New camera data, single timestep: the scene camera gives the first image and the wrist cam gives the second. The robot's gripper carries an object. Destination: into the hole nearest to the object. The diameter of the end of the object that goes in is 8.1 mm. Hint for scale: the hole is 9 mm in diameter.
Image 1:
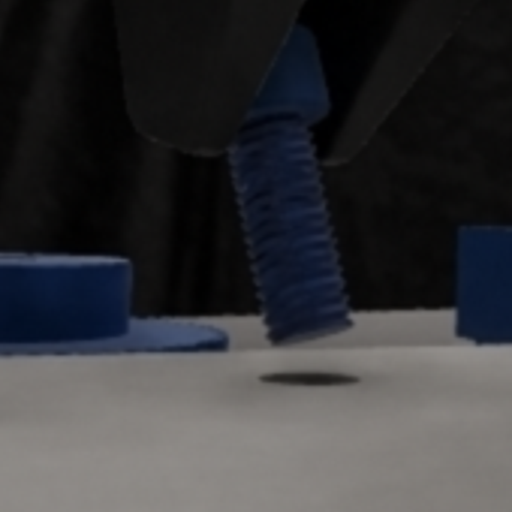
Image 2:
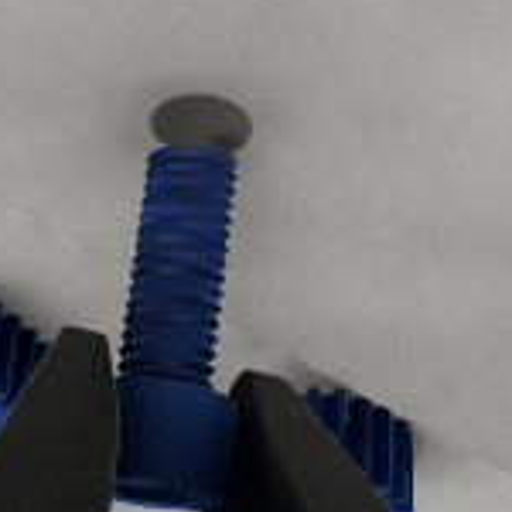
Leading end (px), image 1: [311, 336]
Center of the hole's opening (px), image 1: [309, 378]
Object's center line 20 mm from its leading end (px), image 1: [266, 126]
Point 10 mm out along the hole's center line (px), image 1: [313, 265]
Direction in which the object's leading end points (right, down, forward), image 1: [0.23, 0.93, -0.29]
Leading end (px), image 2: [193, 161]
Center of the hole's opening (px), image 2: [201, 127]
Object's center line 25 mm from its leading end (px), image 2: [153, 453]
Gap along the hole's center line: 3.6 mm
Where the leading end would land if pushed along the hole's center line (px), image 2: [196, 128]
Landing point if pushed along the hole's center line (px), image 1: [310, 377]

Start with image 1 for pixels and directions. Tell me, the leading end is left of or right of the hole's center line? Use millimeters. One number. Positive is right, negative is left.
0.1

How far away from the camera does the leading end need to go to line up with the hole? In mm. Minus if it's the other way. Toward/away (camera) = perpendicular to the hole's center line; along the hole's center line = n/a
-0.5

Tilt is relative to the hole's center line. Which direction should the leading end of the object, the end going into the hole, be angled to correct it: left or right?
left

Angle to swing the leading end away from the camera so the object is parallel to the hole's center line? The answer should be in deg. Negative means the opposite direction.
11

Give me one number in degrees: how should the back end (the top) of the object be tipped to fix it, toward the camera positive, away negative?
+11°
